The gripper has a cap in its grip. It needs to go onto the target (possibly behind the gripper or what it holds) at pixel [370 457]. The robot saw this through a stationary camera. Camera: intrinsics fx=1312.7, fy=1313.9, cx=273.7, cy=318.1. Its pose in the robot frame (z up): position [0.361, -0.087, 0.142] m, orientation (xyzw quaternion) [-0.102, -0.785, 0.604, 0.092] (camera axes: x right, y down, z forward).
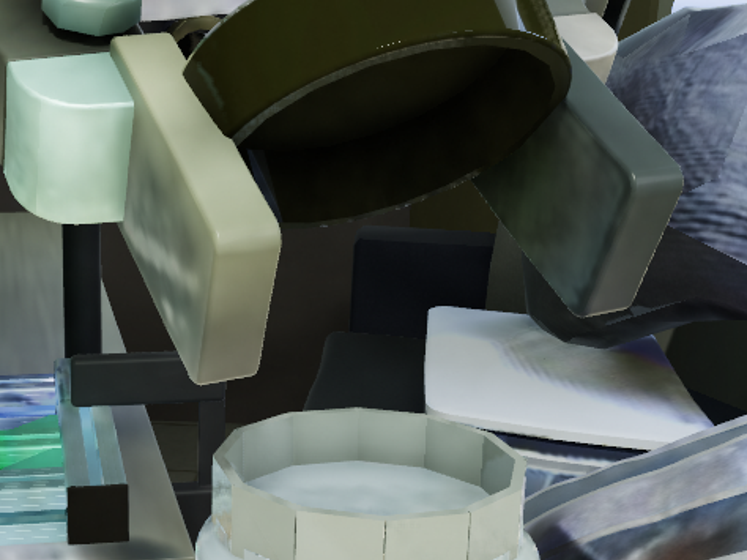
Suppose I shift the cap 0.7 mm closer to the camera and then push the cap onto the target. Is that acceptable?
Not yet. That move goes the wrong way. Tilt the cap's upper end 20° right and 32° closer to the camera, pivoting on its lower end. Shift the cap 0.7 mm farther from the camera. Then push it straight on.
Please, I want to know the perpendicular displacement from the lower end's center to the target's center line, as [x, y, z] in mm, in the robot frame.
[0.1, -0.8, 0.0]
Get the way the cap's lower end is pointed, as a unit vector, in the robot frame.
[-0.14, 0.58, -0.80]
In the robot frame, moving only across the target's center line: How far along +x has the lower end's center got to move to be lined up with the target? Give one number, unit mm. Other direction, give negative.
+0.1
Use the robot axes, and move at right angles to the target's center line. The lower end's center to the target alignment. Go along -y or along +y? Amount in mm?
0.8 mm -y
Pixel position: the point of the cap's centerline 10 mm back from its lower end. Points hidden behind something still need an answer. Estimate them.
(361, 68)
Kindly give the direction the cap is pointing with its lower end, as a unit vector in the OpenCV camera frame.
[0.28, 0.91, -0.30]
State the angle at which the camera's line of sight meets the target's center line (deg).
69
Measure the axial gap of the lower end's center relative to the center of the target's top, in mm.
38.5
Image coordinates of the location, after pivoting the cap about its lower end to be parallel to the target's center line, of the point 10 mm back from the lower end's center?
(391, 54)
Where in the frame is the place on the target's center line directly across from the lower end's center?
(384, 142)
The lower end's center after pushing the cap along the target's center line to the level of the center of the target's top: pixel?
(373, 460)
